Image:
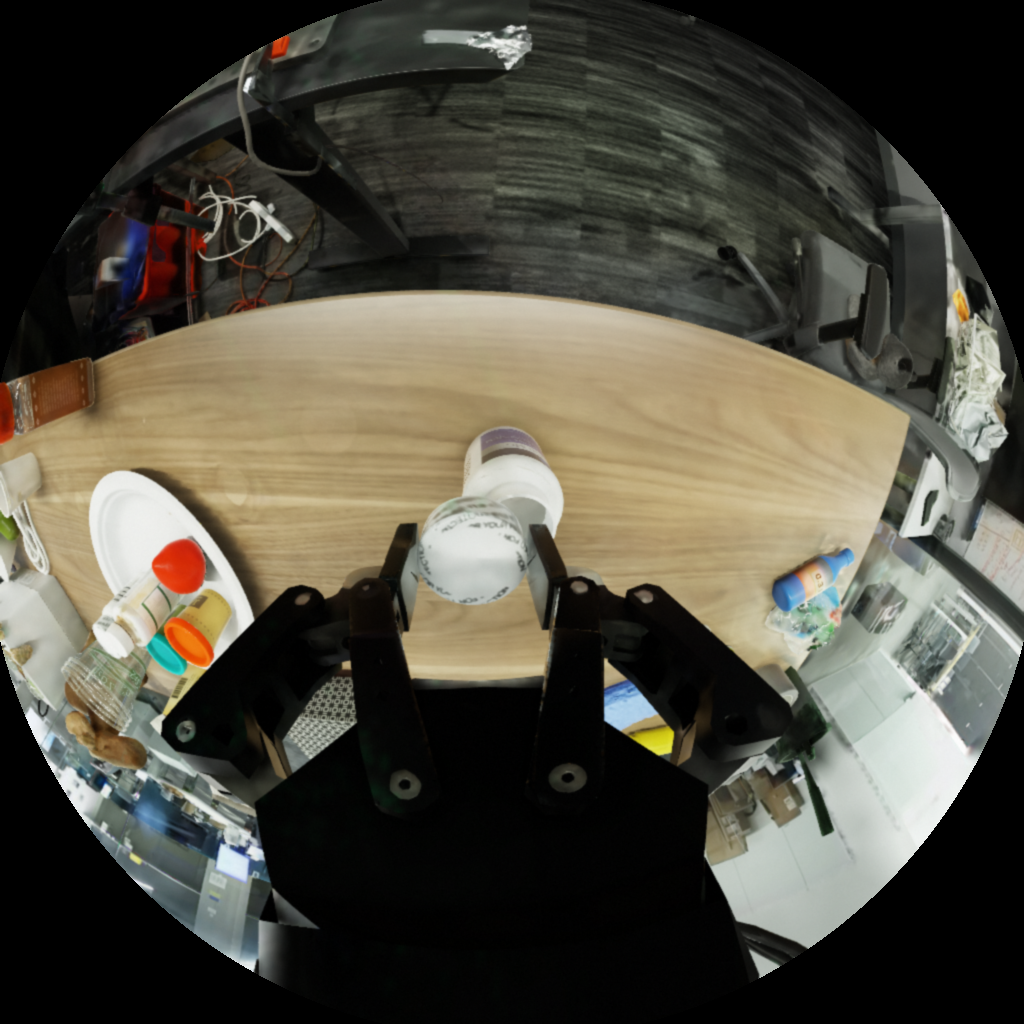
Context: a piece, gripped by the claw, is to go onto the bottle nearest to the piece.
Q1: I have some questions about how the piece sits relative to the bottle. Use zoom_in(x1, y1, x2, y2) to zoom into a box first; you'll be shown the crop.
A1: zoom_in(350, 370, 630, 650)
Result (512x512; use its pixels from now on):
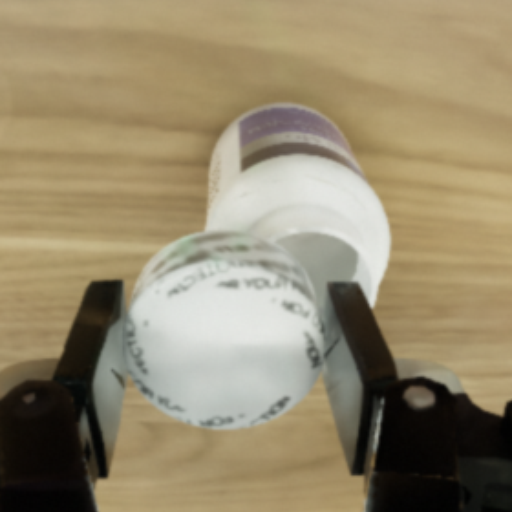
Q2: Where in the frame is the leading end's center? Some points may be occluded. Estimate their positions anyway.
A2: (224, 309)
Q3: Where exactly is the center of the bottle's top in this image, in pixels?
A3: (307, 291)
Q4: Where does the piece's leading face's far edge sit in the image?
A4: (234, 382)
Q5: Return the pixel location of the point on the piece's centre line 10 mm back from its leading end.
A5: (224, 335)
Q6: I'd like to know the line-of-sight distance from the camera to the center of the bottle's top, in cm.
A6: 14.5 cm
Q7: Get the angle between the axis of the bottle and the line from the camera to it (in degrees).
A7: 30
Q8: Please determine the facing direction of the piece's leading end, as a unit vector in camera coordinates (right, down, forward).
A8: [-0.10, -0.45, 0.89]
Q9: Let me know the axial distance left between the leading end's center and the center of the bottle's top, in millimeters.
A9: 2.9
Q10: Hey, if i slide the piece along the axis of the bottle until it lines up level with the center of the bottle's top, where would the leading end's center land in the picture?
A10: (224, 302)
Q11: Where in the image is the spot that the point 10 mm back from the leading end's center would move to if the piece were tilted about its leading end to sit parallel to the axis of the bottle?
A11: (223, 335)
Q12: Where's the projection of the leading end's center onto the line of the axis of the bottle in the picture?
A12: (309, 298)
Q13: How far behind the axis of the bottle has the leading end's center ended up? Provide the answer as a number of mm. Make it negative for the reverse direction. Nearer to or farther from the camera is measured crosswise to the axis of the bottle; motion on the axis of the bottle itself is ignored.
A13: 0.7
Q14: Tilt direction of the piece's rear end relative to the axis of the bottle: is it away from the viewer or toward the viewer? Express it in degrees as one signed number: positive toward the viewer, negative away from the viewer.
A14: 0
